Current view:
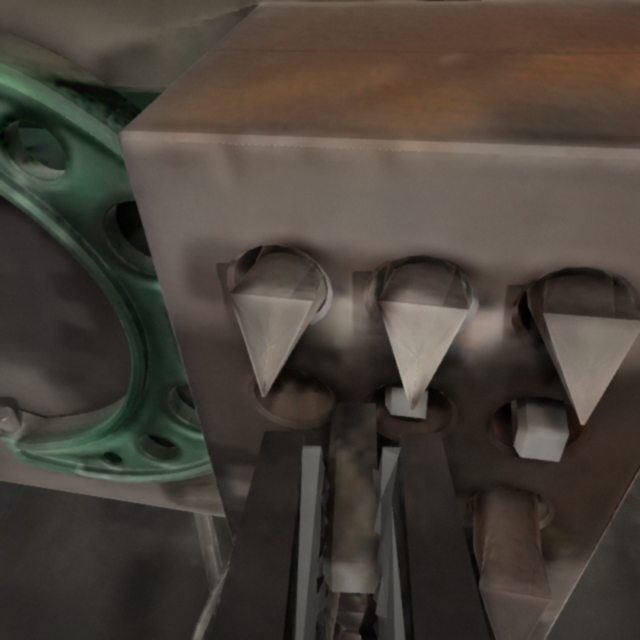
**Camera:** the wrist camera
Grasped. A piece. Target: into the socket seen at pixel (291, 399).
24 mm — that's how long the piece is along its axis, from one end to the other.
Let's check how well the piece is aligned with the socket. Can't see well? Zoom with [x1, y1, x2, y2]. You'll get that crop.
[170, 280, 530, 640]
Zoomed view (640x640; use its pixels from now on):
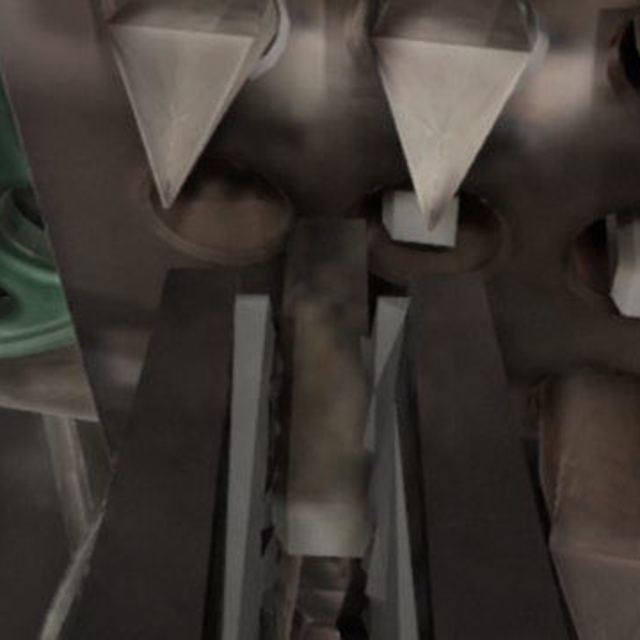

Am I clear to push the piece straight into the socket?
Not yet. Swing the piece's back end 6.9° left and 8.4° farther from the camera, pivoting on its leading end. Shift the piece 9.1 mm left and 2.1 mm farther from the camera. Then slide it straight in.
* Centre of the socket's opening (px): [216, 212]
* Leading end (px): [326, 246]
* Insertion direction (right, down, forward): [0.20, -0.65, 0.73]
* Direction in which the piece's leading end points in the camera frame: [0.06, -0.57, 0.82]
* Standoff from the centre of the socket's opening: 2.1 mm
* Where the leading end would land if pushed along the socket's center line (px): [330, 225]
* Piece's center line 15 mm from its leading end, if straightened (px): [291, 419]
